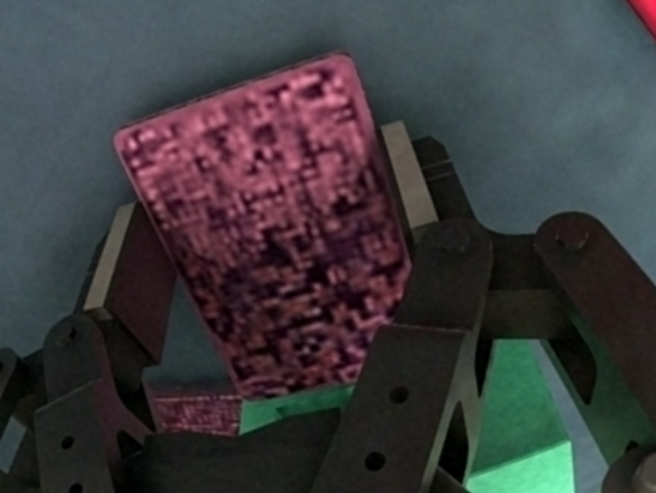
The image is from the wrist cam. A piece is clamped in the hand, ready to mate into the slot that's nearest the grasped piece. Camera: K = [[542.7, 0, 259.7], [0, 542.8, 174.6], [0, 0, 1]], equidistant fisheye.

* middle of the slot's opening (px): (366, 393)
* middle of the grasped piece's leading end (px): (339, 379)
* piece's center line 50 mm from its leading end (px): (283, 239)
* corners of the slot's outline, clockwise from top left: (275, 408), (459, 350), (465, 371), (274, 429)
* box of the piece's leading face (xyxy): [246, 349, 437, 403]
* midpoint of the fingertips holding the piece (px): (267, 199)
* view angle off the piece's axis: 48.0°
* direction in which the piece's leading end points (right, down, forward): [0.35, 0.88, 0.32]

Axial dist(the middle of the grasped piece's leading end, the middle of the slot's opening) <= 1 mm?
no
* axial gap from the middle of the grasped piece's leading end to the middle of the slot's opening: 1.25 cm
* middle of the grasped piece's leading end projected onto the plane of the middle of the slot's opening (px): (353, 402)
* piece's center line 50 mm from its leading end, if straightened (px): (265, 255)

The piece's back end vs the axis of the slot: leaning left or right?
right

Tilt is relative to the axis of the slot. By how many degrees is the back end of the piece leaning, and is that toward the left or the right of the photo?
6.8°, toward the right.

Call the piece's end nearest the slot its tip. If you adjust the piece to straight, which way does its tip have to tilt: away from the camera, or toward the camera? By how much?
Away from the camera, 3.2 degrees

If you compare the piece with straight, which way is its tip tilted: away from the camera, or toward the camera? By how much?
Toward the camera, 3.2 degrees

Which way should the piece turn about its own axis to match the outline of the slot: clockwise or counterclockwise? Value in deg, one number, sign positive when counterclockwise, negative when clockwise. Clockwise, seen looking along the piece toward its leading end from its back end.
+1.2

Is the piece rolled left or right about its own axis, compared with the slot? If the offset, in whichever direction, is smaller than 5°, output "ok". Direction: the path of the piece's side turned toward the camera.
ok

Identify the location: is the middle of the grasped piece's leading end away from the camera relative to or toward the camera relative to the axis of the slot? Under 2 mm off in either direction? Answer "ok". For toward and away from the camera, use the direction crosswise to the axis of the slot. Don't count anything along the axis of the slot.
ok

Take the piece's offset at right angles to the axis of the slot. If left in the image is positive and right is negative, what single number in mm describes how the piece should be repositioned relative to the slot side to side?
-4.8 mm

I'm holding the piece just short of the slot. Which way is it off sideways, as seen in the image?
Left.
